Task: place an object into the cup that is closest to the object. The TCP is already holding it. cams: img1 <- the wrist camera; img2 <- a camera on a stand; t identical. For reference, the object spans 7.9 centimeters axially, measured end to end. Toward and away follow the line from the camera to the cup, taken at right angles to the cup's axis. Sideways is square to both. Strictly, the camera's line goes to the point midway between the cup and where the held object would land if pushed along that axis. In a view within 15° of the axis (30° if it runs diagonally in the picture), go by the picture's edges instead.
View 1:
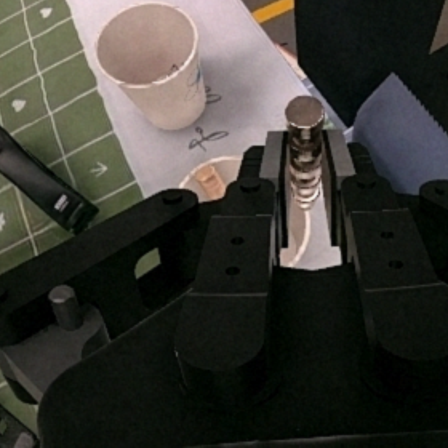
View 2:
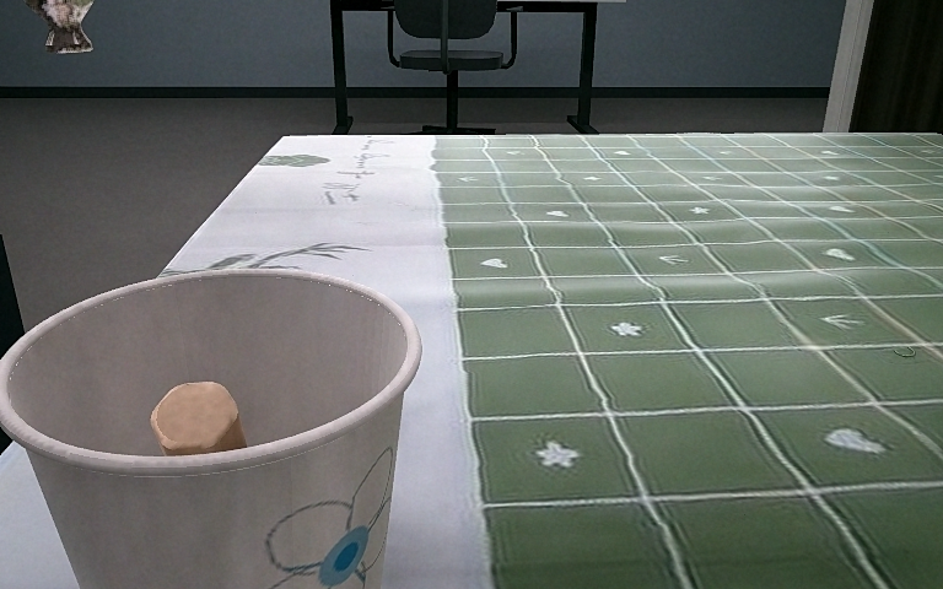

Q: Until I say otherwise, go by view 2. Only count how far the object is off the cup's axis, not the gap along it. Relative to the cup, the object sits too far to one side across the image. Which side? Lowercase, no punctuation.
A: left
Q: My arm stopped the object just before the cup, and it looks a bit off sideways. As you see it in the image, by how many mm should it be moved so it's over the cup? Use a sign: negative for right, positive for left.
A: -18.4 mm
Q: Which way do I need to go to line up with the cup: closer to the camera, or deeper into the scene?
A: Closer to the camera.
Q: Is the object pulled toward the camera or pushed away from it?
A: pushed
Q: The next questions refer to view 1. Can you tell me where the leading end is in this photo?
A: (305, 202)
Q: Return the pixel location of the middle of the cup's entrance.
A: (237, 218)
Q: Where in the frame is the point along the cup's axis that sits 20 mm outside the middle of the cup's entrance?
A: (231, 207)
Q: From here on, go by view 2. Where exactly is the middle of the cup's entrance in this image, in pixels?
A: (224, 339)
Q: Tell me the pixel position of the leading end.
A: (70, 51)
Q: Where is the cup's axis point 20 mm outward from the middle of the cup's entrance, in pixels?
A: (210, 234)
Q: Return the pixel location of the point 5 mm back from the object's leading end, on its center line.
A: (64, 23)
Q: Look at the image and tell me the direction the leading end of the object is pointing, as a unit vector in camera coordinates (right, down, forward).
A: [0.02, 0.92, 0.39]
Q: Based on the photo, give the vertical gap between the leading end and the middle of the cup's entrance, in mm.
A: 48.2
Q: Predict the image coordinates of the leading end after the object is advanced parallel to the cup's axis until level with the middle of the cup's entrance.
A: (113, 290)
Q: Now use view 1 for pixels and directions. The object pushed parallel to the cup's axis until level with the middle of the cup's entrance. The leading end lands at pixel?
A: (308, 230)
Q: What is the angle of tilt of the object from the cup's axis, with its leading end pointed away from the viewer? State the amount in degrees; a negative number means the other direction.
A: -1
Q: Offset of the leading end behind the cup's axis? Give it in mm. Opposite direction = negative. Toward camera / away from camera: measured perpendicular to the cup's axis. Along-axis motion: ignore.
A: -18.0
